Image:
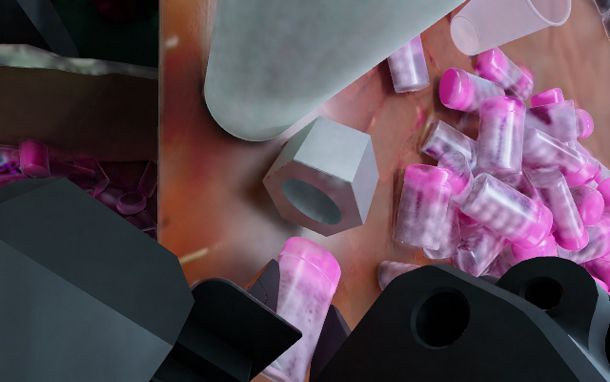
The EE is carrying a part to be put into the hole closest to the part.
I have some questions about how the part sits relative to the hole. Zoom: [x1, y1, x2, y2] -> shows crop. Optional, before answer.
[230, 82, 530, 382]
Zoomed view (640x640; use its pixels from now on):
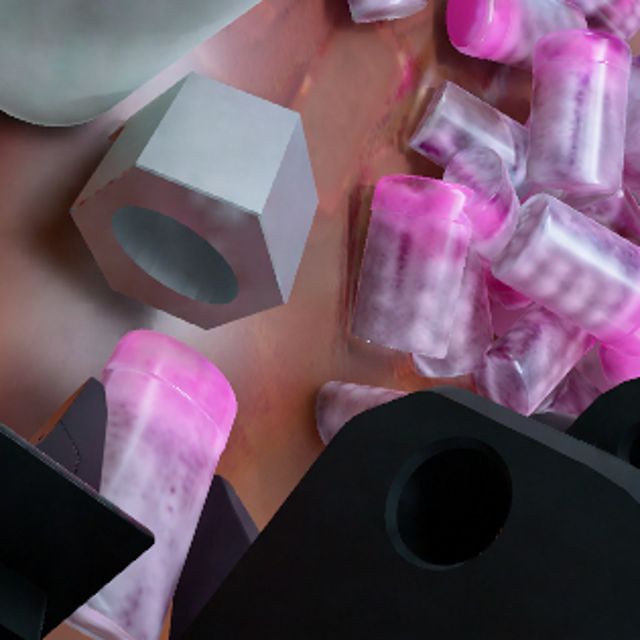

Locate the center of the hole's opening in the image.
(175, 257)

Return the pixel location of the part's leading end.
(183, 365)

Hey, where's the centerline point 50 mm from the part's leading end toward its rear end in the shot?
(105, 552)

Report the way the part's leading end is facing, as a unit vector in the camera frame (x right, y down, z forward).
[0.35, -0.65, 0.67]

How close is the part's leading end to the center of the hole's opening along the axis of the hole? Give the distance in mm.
19.3 mm

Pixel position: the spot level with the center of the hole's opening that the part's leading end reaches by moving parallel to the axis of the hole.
(206, 308)

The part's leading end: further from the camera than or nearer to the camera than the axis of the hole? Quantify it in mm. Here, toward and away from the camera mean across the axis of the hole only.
Further, 15.9 mm

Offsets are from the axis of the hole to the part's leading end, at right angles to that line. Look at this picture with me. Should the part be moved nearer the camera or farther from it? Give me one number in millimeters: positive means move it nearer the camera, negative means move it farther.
+15.9 mm

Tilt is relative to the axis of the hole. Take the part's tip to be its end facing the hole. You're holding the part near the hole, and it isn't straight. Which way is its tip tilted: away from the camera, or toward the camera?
away

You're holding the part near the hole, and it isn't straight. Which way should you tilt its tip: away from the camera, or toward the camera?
toward

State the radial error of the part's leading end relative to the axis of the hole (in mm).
20.8 mm

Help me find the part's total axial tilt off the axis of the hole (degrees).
4°
